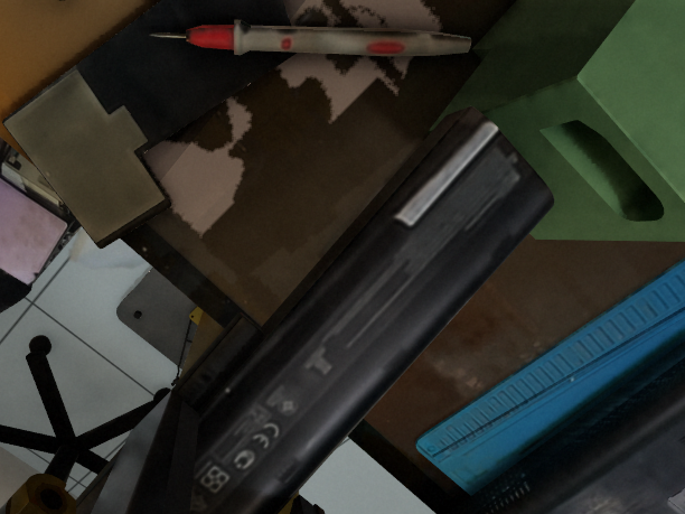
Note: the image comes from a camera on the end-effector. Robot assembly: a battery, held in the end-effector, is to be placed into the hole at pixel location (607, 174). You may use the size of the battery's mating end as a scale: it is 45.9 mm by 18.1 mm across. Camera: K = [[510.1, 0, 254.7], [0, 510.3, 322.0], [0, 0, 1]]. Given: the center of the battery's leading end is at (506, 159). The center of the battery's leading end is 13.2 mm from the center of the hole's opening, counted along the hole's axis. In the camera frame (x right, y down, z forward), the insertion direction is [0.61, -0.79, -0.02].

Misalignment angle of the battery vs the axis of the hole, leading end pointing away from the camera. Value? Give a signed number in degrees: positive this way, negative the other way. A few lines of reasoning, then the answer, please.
If it were straight, the battery would be seen about 63° from end-on
It's seen about 64° from end-on
Its back end leans 64 - 63 = 1° farther from the camera, so its leading end points closer to the camera
=> -1

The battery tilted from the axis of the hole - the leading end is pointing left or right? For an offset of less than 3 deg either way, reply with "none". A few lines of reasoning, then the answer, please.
Leading end at (506, 159)
50 mm back along its center line: (403, 274)
If it were straight, that would be at (412, 280)
The difference has a component of 10.1 px left
At about 3.07 px/mm, that's 10.1 / 3.07 = 3.3 mm
Its back end leans asin(3.3 / 50) = 4° that way, so its leading end points right
=> right

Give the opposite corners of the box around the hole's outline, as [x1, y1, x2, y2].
[540, 120, 664, 221]

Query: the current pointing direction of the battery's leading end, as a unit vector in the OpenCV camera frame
[0.66, -0.75, -0.05]

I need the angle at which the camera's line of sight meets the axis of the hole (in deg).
60

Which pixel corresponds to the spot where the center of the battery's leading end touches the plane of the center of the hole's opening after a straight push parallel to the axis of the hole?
(531, 126)

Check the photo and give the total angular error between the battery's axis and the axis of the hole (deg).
4
